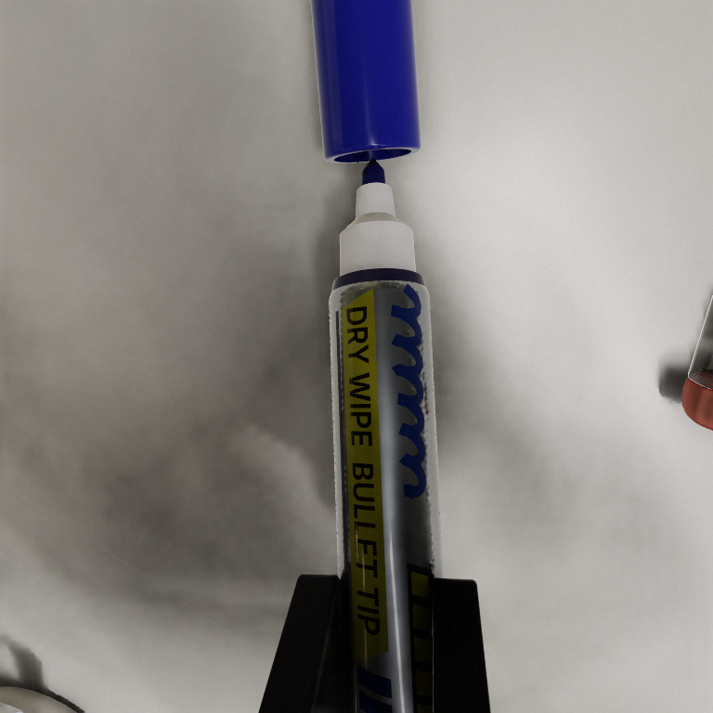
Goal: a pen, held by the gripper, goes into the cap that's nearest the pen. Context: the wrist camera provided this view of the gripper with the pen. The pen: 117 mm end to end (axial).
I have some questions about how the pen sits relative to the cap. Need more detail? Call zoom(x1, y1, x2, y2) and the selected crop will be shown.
zoom(270, 110, 450, 290)
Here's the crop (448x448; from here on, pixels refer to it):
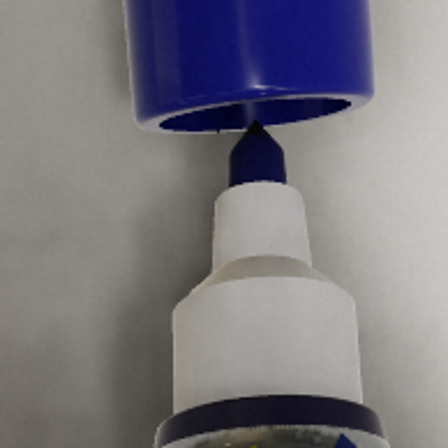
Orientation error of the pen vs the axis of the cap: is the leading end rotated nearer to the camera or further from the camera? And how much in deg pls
23 deg further
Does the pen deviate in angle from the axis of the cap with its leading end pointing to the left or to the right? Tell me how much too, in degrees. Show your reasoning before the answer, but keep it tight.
Leading end at (255, 119)
20 mm back along its center line: (265, 362)
If it were straight, that would be at (274, 372)
The difference has a component of 7.6 px to the left
At about 12.13 px/mm, that's 7.6 / 12.13 = 0.6 mm
Its back end leans asin(0.6 / 20) = 2° that way, so its leading end points to the right
Answer: 2 deg right
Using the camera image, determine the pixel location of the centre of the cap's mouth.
(254, 115)
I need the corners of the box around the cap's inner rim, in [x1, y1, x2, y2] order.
[159, 97, 350, 131]
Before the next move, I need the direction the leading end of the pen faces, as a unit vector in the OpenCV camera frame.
[-0.04, -1.00, 0.07]
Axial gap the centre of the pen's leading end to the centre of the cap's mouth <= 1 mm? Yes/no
yes
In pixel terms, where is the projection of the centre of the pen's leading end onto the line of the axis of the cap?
(254, 118)
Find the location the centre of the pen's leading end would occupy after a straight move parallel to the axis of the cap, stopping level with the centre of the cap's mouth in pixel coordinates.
(254, 115)
